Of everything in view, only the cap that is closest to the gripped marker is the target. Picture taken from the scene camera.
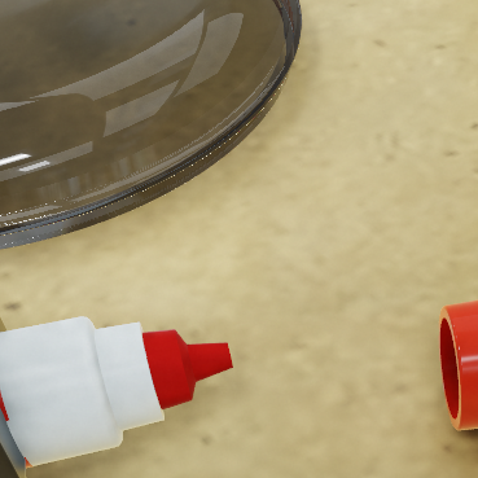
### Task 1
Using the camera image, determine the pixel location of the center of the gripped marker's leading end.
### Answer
[230, 354]
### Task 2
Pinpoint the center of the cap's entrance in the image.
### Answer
[449, 369]
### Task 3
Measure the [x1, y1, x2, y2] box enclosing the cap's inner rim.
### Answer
[440, 318, 459, 419]
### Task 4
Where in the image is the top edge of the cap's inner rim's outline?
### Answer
[443, 317]
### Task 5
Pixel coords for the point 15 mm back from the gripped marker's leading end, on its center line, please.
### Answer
[112, 380]
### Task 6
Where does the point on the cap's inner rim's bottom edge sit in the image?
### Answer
[454, 419]
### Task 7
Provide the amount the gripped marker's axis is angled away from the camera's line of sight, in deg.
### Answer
88°
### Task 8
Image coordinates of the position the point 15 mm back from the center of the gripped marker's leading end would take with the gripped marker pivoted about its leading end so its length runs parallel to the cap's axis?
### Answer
[112, 370]
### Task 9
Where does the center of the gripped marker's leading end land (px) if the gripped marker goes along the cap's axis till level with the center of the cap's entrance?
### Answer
[449, 326]
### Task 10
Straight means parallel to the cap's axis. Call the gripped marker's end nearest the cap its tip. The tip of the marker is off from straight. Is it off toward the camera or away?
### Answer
away
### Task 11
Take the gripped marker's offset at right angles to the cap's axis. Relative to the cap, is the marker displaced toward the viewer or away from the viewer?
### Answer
Toward the viewer
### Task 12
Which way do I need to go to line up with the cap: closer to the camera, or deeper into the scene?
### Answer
Deeper into the scene.
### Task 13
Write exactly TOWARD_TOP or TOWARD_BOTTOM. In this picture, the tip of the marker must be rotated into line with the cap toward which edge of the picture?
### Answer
TOWARD_BOTTOM
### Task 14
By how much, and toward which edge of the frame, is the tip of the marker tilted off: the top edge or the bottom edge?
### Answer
5° toward the top edge
